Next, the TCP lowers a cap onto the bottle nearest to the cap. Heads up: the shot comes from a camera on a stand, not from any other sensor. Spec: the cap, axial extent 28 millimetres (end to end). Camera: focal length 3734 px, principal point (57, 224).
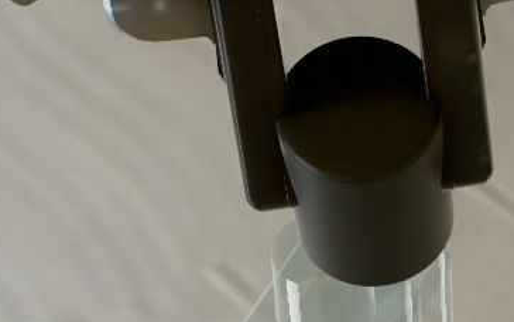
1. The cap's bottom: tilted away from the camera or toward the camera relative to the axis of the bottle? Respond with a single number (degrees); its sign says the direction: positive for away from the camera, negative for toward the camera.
14.9
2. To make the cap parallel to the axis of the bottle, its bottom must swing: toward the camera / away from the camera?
toward
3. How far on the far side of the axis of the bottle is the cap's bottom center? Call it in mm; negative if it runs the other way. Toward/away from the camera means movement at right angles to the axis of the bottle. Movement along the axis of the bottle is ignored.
-1
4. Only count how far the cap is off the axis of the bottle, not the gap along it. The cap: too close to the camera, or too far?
Too close
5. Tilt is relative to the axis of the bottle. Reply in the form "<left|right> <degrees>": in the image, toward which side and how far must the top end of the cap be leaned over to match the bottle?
right 3.0
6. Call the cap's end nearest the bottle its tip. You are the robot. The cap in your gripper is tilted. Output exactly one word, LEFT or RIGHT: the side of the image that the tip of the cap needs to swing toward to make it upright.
LEFT
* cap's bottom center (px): (374, 216)
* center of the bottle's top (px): (321, 250)
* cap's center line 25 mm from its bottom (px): (358, 115)
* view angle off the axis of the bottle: 42.6 deg
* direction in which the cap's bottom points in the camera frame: [0.15, 0.46, 0.87]
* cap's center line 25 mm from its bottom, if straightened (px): (367, 70)
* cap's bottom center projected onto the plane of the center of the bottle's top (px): (376, 253)
